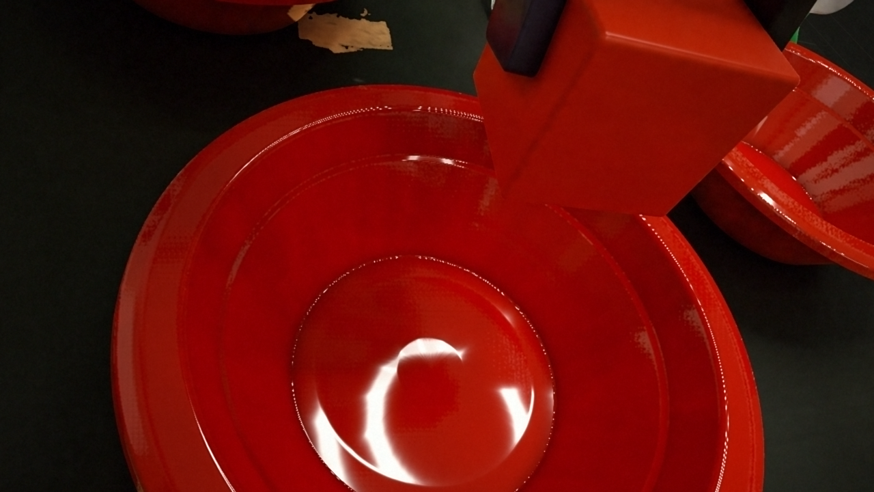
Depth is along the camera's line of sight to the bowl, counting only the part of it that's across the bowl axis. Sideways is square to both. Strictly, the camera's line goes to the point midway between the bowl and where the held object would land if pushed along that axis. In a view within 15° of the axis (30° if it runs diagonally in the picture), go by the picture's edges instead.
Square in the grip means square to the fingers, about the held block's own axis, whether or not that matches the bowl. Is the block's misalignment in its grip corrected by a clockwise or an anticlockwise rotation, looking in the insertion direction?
Clockwise

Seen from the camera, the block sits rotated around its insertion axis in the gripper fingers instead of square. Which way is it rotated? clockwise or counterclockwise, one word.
counterclockwise

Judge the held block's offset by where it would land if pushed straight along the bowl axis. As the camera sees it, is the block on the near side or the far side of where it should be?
the far side

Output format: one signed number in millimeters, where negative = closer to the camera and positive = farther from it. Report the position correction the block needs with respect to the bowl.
-35
